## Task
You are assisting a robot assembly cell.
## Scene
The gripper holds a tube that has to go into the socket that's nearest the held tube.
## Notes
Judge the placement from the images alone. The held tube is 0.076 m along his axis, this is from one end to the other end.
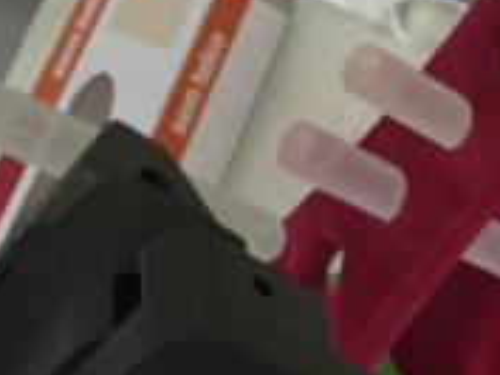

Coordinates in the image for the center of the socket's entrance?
(319, 262)
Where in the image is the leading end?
(278, 244)
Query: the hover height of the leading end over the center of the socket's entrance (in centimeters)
1.00 cm
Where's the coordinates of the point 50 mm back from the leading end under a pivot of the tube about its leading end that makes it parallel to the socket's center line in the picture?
(91, 162)
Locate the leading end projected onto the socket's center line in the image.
(286, 248)
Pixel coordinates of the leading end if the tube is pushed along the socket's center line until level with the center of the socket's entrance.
(310, 258)
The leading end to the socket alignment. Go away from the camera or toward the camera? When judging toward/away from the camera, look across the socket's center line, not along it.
toward
